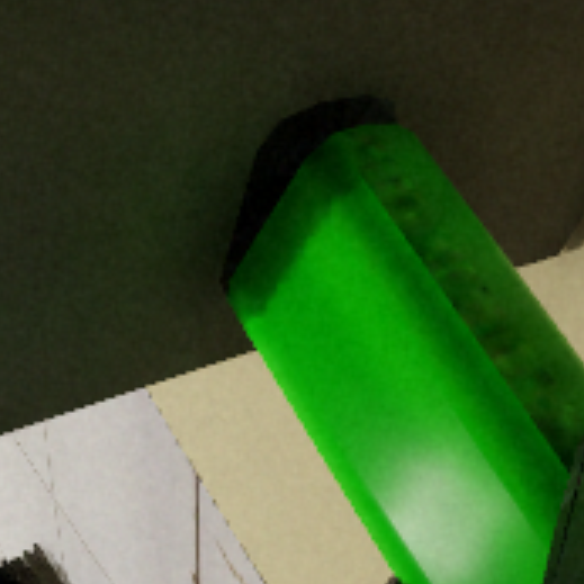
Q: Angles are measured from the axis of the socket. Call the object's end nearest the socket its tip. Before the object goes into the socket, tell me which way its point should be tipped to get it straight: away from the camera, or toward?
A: Away
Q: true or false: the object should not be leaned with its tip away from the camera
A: false
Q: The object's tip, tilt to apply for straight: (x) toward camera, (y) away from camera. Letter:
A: y
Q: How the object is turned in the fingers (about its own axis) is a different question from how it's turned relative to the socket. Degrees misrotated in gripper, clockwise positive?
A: -10.8°
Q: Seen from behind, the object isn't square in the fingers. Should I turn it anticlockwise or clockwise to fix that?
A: clockwise
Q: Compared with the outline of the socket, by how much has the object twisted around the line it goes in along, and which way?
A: Clockwise, 12.6°.
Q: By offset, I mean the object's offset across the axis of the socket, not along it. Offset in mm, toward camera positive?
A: 2.2 mm
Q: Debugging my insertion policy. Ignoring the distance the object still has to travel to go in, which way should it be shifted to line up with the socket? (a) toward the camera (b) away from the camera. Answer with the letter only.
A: b
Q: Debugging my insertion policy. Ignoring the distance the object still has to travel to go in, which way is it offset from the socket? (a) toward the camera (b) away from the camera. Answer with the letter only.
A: a
